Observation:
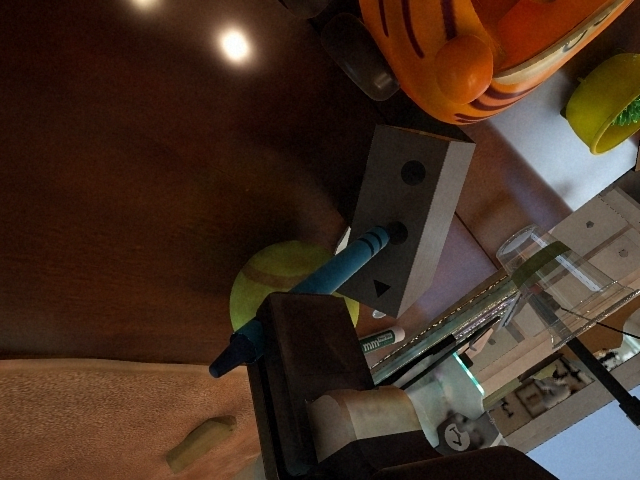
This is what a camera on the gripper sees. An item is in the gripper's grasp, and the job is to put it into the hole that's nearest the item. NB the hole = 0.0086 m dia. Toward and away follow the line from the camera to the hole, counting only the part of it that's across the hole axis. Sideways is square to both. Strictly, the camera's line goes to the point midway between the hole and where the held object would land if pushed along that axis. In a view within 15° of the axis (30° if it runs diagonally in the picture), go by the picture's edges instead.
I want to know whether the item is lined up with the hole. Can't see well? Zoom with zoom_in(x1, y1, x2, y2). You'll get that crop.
zoom_in(330, 200, 440, 310)
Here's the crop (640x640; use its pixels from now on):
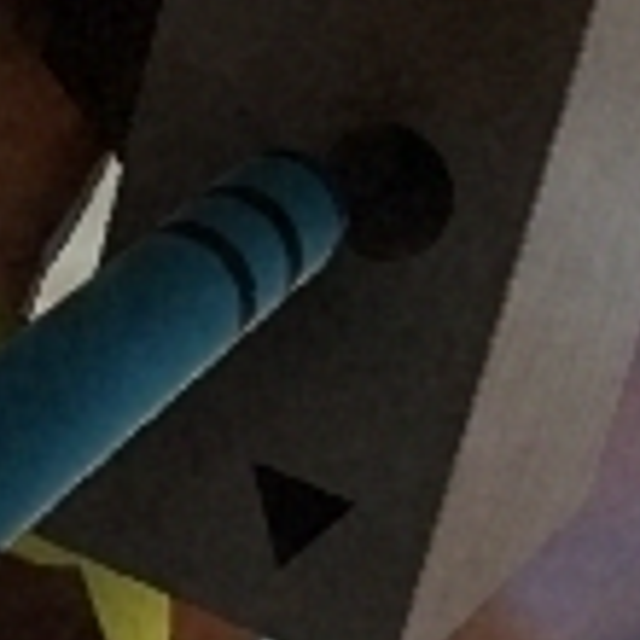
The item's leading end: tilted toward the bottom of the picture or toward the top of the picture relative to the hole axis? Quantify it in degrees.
up, 8°
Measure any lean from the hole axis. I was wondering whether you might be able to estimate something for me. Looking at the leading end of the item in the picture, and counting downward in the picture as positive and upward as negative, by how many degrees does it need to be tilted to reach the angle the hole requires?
+8°
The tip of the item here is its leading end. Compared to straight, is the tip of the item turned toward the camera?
Yes
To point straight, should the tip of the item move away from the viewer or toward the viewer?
away
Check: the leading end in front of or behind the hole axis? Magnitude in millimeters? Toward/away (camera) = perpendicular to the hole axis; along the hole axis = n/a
behind, 4 mm
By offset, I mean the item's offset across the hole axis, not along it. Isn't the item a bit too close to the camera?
No
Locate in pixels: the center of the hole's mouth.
(384, 192)
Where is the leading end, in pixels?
(291, 205)
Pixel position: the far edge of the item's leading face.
(242, 226)
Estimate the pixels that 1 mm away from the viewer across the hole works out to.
15.3
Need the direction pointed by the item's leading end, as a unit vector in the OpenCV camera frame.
[0.52, -0.35, 0.78]
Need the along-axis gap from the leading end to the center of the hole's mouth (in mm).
4 mm
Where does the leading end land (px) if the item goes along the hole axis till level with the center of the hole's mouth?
(312, 196)
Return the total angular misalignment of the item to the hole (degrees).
11°
